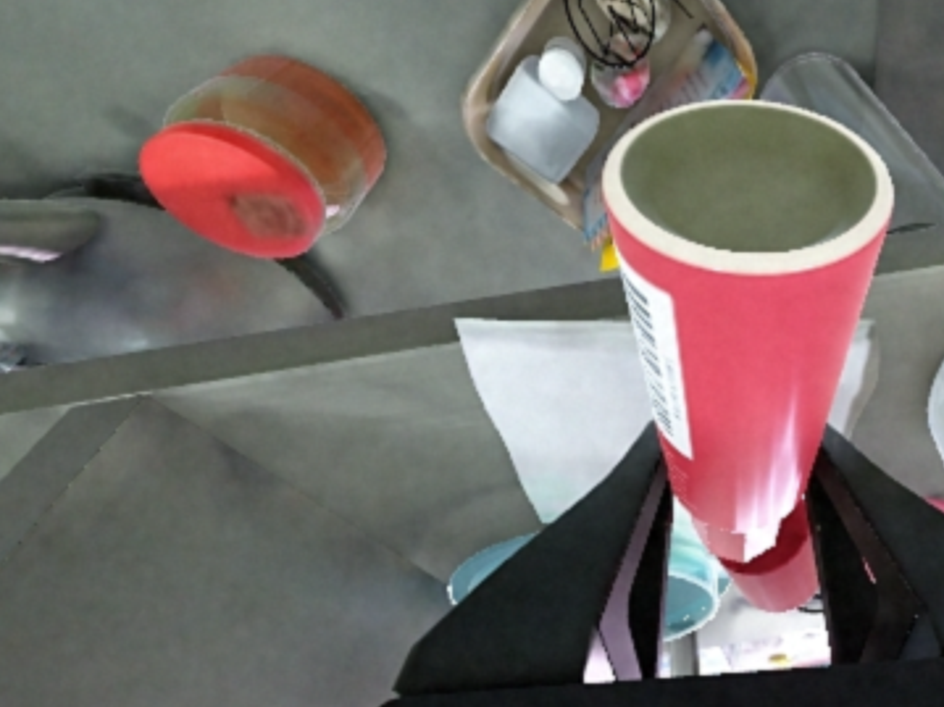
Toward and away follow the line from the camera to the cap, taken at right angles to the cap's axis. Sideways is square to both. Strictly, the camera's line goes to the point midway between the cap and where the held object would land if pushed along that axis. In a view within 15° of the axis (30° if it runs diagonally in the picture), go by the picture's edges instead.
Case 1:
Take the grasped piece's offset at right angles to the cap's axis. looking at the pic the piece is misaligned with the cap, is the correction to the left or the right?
to the right
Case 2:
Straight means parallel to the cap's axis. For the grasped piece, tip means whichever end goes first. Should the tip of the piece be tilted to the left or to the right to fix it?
The tip should be tilted to the right.
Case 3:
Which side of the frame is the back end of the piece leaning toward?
Right
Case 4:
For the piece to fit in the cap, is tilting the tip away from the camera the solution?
No
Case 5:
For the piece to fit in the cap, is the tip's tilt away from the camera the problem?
Yes
